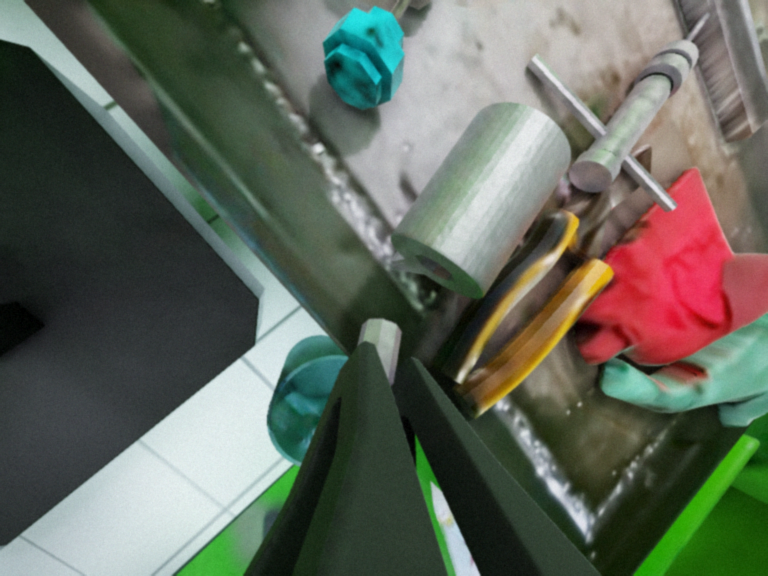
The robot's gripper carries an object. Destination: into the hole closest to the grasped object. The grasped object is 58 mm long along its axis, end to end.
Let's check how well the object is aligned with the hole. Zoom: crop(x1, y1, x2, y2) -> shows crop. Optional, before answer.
crop(340, 220, 500, 380)
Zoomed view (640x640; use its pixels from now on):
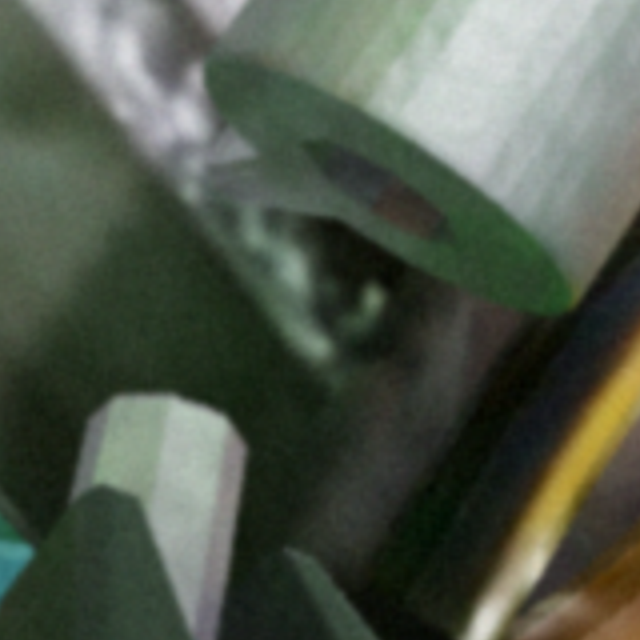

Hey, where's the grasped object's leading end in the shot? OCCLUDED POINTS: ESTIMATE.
[169, 425]

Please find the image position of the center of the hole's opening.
[379, 192]

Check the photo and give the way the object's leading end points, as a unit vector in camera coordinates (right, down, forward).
[0.17, -0.84, 0.51]

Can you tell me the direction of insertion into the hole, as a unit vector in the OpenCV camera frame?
[0.57, -0.82, 0.10]

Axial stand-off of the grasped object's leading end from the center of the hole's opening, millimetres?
24.5 mm

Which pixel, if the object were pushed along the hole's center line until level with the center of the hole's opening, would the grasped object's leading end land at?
[344, 168]

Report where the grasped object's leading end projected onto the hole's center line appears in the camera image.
[204, 449]

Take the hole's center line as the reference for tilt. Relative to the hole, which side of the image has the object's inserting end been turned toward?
Left

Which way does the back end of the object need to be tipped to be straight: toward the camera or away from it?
The back end needs to be tipped away from the camera.
